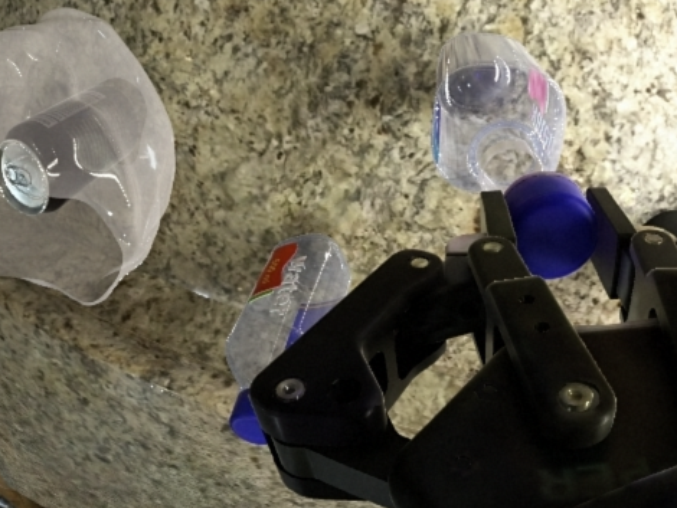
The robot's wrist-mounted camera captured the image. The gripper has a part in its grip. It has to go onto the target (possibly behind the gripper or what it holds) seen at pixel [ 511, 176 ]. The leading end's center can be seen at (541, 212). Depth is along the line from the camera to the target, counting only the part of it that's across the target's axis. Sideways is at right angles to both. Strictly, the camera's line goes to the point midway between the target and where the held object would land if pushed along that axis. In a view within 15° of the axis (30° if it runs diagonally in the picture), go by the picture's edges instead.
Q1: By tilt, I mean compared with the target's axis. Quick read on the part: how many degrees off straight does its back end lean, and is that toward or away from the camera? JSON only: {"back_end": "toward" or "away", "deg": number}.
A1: {"back_end": "toward", "deg": 4.3}
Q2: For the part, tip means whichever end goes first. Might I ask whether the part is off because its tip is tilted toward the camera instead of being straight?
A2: No
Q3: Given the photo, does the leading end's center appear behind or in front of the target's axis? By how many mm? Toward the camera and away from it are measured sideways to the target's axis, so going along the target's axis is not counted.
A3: 5.9 mm behind
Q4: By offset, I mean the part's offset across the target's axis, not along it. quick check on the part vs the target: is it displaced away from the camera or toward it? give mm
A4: away from the camera, 5.9 mm
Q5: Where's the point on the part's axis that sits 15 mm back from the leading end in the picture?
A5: (549, 231)
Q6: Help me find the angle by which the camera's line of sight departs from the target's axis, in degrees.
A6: 25.1
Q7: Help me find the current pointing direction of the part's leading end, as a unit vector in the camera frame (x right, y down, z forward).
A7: [0.00, -0.35, 0.94]
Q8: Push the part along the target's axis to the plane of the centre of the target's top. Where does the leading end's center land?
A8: (531, 184)
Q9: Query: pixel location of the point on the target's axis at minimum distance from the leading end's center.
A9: (520, 204)
